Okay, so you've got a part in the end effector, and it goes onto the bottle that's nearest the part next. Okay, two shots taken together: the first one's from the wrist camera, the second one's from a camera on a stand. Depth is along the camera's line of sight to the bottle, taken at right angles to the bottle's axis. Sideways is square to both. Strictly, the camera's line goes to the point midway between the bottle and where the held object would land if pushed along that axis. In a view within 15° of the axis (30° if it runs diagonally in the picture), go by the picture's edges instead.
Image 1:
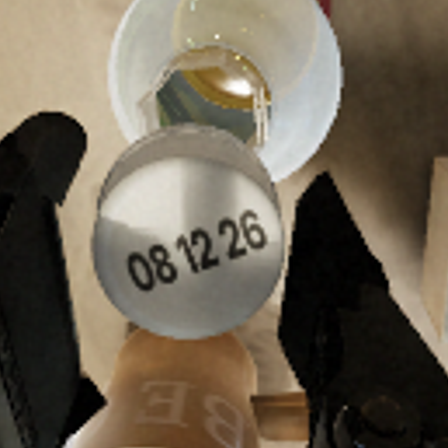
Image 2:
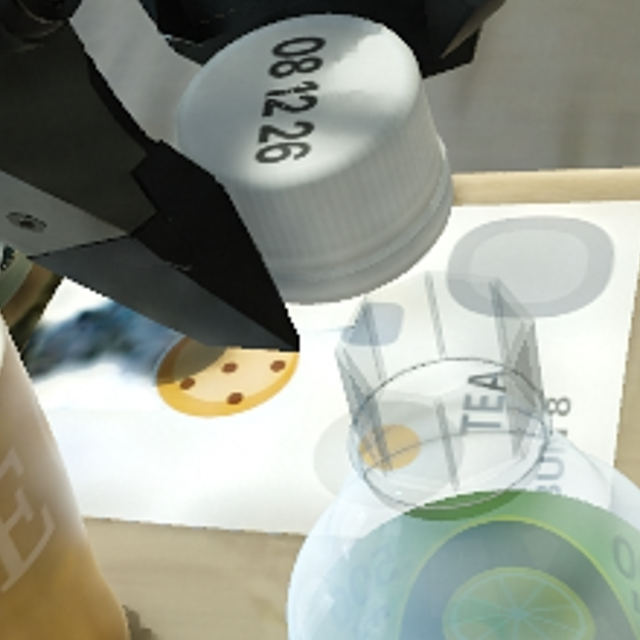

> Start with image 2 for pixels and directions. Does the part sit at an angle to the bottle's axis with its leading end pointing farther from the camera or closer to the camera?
Farther
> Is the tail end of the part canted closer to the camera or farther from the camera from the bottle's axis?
Closer
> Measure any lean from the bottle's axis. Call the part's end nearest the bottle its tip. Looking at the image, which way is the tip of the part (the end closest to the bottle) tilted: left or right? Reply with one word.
right
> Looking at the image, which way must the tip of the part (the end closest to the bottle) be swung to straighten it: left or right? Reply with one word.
left
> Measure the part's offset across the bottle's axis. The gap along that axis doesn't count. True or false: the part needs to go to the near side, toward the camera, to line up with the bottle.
True
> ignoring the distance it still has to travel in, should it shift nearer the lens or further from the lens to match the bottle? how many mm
nearer the lens, 6.9 mm
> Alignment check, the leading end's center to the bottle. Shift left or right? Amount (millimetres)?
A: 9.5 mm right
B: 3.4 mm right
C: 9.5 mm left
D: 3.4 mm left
A
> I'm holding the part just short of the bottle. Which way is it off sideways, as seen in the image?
Left.
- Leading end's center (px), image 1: (189, 210)
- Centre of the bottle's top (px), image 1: (200, 125)
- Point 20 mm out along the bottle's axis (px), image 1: (189, 150)
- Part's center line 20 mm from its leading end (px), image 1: (189, 251)
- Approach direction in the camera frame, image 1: [0.07, -0.34, 0.94]
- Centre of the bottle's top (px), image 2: (432, 334)
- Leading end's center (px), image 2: (332, 216)
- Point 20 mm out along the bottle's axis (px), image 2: (409, 216)
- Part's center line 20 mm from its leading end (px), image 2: (294, 97)
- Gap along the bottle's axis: 17.7 mm
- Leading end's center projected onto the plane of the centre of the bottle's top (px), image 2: (356, 317)
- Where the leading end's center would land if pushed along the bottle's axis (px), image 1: (199, 182)
